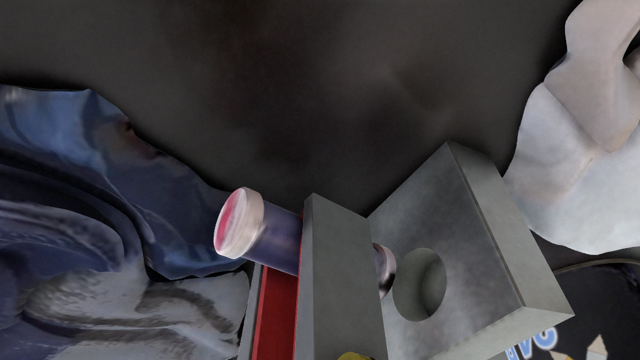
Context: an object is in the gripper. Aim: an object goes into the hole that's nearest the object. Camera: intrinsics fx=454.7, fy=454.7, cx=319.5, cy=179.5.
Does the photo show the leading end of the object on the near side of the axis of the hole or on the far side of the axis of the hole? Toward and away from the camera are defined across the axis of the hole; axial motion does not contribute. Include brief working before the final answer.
Leading end at (375, 275), hole at (417, 284)
Gap along the axis ≈ 12.6 mm
Pushed straight in, it lands at (401, 280)
Its miss has a component of 16.0 px to the far side
Scale that way ≈ 1.91 px/mm
Offset = 16.0 / 1.91 = 8.4 mm
=> far side

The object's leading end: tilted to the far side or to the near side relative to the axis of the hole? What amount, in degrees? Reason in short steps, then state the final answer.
If it were straight, the object would be seen about 52° from end-on
It's seen about 50° from end-on
Its back end leans 52 - 50 = 2° to the near side, so its leading end points to the far side
=> 2 degrees to the far side

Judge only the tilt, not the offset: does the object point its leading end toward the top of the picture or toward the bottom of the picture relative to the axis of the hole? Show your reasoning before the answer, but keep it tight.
Leading end at (375, 275)
50 mm back along its center line: (250, 239)
If it were straight, that would be at (245, 253)
The difference has a component of 14.2 px toward the top of the picture
At about 3.36 px/mm, that's 14.2 / 3.36 = 4.2 mm
Its back end leans asin(4.2 / 50) = 5° that way, so its leading end points toward the bottom of the picture
=> down

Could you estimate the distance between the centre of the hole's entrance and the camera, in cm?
16.8 cm

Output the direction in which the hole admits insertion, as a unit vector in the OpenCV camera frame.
[0.84, 0.24, 0.48]
